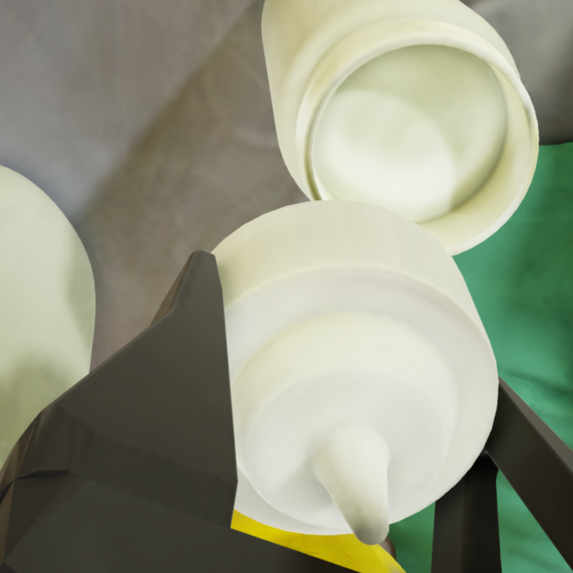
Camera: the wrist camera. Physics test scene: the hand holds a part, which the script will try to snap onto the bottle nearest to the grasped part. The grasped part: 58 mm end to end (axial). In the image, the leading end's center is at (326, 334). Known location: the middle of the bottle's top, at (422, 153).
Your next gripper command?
Tilt the part's rear end 3° towards the camera, pivoting on its leading end. Move the part 29.6 mm right and 14.9 mm towards the camera. Then push it straight on.
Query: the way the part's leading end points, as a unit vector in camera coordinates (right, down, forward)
[-0.09, -0.41, 0.91]
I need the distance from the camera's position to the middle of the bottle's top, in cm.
20.6 cm
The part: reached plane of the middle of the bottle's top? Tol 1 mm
No
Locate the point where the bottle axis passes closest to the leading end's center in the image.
(455, 208)
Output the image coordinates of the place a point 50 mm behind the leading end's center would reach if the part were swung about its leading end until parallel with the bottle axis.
(358, 506)
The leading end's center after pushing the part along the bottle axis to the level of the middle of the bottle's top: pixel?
(312, 263)
